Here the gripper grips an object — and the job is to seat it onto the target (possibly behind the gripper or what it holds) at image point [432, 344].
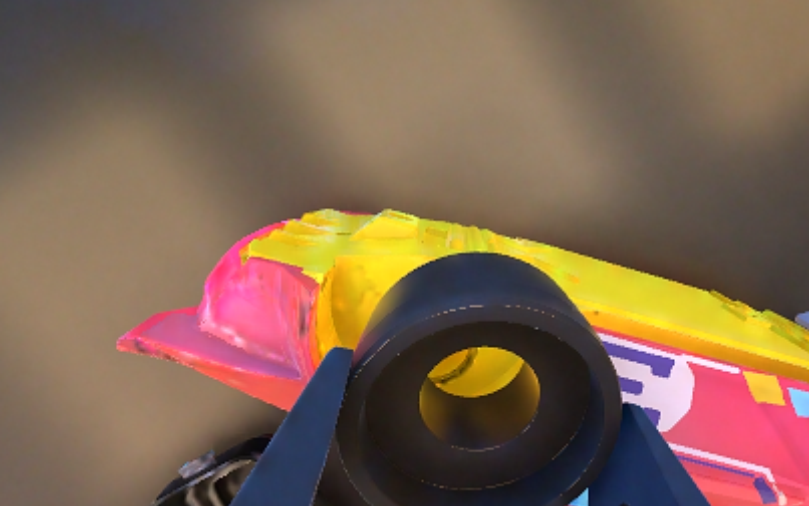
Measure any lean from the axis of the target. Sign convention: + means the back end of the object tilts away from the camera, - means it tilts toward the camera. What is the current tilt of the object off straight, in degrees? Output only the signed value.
+10
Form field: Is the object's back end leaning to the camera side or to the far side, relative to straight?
The back end leans 10° to the far side.
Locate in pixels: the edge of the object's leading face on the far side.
(473, 439)
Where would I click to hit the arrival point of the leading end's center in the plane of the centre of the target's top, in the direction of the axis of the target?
(472, 340)
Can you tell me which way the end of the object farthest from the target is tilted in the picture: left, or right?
Right
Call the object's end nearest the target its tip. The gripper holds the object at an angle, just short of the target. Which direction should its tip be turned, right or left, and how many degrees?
Right, 2 degrees
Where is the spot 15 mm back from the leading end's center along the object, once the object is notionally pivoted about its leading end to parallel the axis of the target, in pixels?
(477, 386)
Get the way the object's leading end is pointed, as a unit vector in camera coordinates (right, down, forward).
[-0.13, -0.32, 0.94]
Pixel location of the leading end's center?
(473, 351)
